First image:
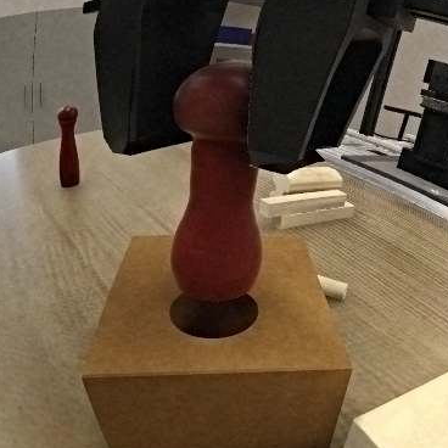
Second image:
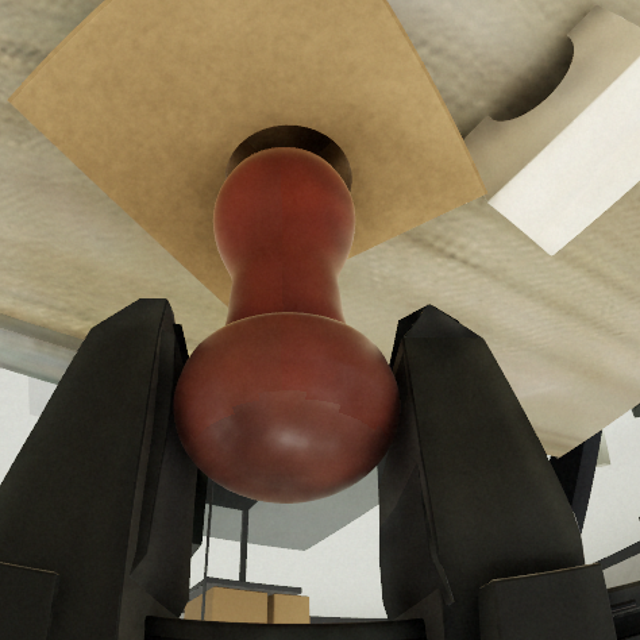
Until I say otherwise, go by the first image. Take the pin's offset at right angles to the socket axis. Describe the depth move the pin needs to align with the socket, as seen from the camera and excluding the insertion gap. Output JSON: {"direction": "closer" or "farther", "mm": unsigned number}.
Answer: {"direction": "closer", "mm": 1.9}
